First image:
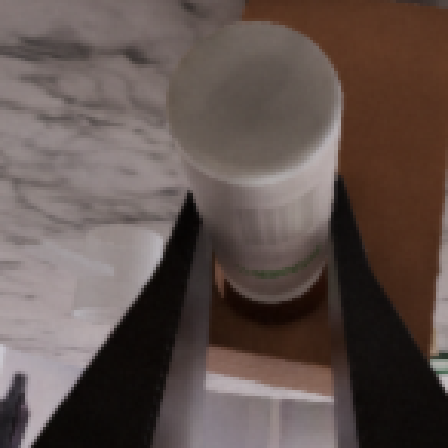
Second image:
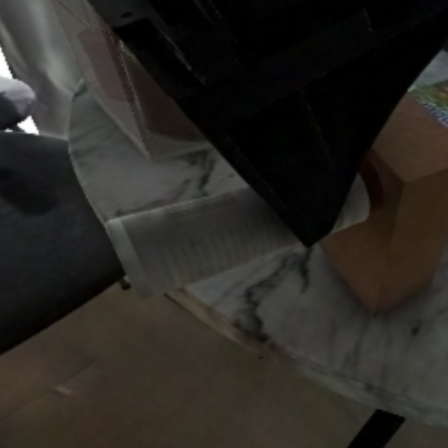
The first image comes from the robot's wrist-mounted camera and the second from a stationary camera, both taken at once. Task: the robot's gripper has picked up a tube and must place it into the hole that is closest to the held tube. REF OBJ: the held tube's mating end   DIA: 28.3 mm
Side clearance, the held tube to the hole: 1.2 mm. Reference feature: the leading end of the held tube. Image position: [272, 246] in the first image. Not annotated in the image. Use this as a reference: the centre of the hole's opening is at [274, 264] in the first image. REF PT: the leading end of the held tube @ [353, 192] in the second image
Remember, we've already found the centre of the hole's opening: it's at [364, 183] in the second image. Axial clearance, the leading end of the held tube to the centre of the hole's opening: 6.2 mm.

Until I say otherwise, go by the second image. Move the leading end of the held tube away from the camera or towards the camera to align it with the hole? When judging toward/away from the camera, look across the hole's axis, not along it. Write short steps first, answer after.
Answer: The second image: leading end at [353, 192], hole at [364, 183]
The first image: leading end at [272, 246], hole at [274, 264]
Let g be the gap along the axis, d the offset away from the second image's camera, and s the offset downward in the second image
s ≈ 2.3 mm
In the second image it looks 6.3 mm out along the axis: 0.9 g + 0.44 d = 6.3
In the first image it looks 0.3 mm across the axis (right is positive): 0.88 d - 0.48 s = 0.3
Solving: g = 6.2 mm, d = 1.6 mm
=> towards

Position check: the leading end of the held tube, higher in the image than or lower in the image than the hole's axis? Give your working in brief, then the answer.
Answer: Leading end at [353, 192], hole at [364, 183]
Gap along the axis ≈ 6.2 mm
Pushed straight in, it lands at [364, 188]
Its miss has a component of 4.9 px down in the image
Scale that way ≈ 2.14 px/mm
Offset = 4.9 / 2.14 = 2.3 mm
=> lower

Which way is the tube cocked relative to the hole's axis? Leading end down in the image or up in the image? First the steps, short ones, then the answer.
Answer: Leading end at [353, 192]
50 mm back along its center line: [232, 229]
If it were straight, that would be at [233, 233]
The difference has a component of 4.2 px up in the image
At about 2.67 px/mm, that's 4.2 / 2.67 = 1.6 mm
Its back end leans asin(1.6 / 50) = 2° that way, so its leading end points down in the image
=> down
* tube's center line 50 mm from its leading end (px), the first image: [263, 169]
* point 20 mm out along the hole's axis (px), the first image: [269, 238]
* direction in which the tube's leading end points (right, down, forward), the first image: [0.01, 0.49, 0.87]
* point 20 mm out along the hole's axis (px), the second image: [324, 197]
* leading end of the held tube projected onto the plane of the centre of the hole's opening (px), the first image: [273, 254]

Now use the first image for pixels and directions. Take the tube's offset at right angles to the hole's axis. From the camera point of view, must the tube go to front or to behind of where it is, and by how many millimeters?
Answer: To front, 2.8 mm

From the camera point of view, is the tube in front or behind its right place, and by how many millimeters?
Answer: Behind, 2.8 mm

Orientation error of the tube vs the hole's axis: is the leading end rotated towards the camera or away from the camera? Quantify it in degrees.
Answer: away, 2 degrees

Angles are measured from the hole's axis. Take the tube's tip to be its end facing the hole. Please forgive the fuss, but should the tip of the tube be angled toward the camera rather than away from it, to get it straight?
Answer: Yes
